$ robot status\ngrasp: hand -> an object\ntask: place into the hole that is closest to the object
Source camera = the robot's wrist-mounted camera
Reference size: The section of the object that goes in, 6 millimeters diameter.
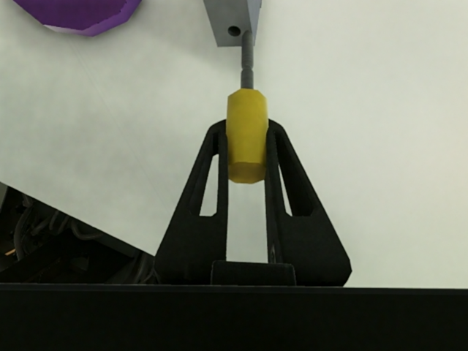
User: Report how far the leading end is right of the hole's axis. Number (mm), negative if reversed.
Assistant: 7
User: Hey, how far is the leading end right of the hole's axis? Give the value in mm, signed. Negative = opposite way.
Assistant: 7
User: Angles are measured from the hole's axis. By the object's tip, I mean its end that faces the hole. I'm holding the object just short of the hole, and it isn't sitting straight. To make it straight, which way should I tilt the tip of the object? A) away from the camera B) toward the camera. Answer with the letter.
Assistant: B
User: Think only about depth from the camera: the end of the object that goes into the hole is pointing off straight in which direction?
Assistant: Away from the camera
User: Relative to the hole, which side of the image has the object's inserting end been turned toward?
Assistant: Left
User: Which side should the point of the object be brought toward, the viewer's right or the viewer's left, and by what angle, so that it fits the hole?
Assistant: The viewer's right, 5°
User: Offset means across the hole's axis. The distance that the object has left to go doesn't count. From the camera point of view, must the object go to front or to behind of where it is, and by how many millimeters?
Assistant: To behind, 4 mm
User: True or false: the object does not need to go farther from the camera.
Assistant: False
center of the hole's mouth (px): (234, 31)
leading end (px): (247, 32)
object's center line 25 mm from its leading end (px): (247, 66)
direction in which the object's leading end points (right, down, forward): [0.03, -0.88, 0.48]
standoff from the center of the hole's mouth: 3 mm
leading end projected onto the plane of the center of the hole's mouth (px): (248, 28)
